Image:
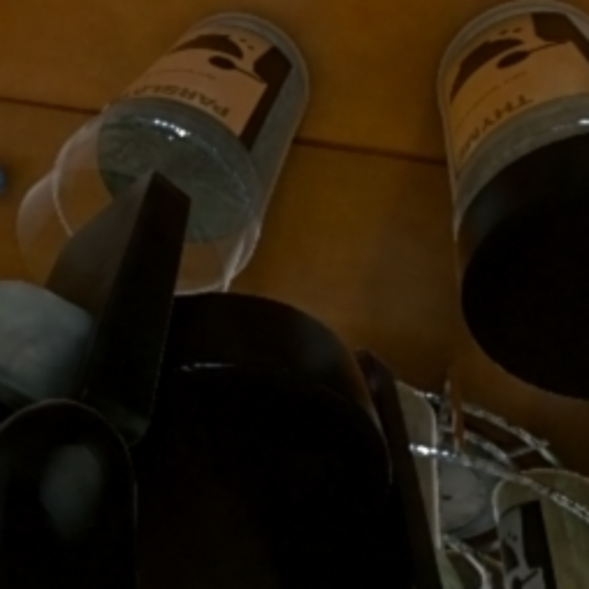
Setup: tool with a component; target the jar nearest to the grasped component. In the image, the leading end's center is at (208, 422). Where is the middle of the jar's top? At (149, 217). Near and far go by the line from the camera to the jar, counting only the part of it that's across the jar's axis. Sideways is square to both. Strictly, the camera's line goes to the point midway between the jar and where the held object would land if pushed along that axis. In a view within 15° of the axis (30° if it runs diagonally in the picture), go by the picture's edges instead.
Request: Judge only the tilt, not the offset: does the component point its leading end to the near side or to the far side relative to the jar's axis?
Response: Far side
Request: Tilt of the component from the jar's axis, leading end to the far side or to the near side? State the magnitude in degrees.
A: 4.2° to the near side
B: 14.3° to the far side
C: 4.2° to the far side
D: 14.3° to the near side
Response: B
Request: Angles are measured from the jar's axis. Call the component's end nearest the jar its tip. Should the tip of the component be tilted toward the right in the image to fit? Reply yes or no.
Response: yes
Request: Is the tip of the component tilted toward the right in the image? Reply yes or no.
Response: no
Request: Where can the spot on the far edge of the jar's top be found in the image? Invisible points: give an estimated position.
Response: (122, 284)
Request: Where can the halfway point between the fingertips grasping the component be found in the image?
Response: (241, 300)
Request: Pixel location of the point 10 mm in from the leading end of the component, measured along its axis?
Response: (210, 489)
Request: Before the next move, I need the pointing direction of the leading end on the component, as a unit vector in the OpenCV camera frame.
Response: [-0.12, -0.42, 0.90]
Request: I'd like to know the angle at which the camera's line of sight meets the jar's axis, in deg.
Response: 43.4°
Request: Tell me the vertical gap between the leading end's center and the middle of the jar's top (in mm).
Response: 38.7 mm
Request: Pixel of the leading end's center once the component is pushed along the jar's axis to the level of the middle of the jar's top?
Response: (267, 247)
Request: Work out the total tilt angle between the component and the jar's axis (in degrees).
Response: 20.2°
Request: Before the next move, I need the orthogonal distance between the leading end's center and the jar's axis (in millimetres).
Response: 24.7 mm
